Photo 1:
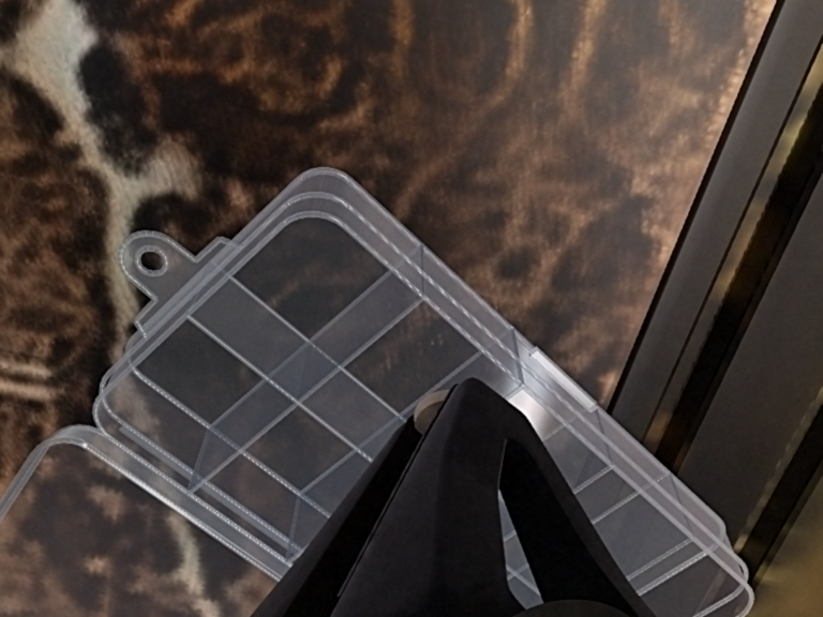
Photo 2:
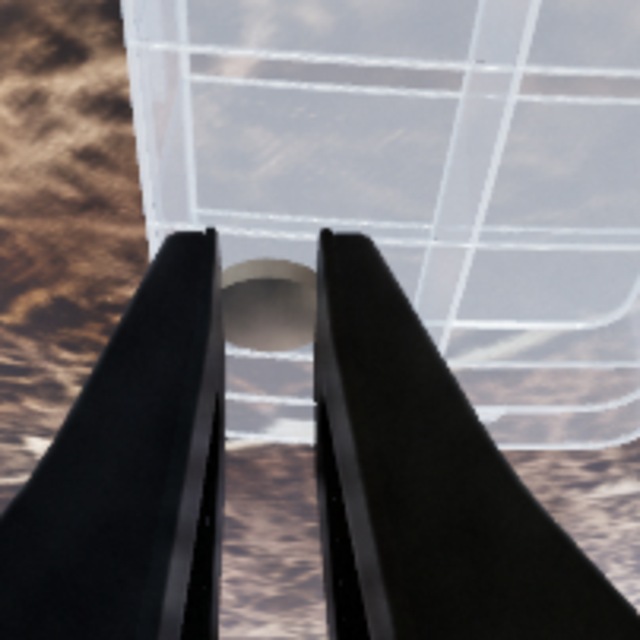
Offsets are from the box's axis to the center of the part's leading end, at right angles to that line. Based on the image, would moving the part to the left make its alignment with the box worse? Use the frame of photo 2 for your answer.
Yes
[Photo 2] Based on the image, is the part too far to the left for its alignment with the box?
Yes
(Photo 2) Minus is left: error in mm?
-3.4 mm
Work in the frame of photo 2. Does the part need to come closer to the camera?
Yes.
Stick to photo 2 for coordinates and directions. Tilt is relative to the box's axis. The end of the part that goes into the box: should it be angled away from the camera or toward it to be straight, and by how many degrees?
Toward the camera, 8°
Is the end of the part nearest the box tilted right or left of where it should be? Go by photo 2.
left
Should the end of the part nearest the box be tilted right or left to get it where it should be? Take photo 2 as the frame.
right
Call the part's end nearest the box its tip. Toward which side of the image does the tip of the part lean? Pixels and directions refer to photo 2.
Left
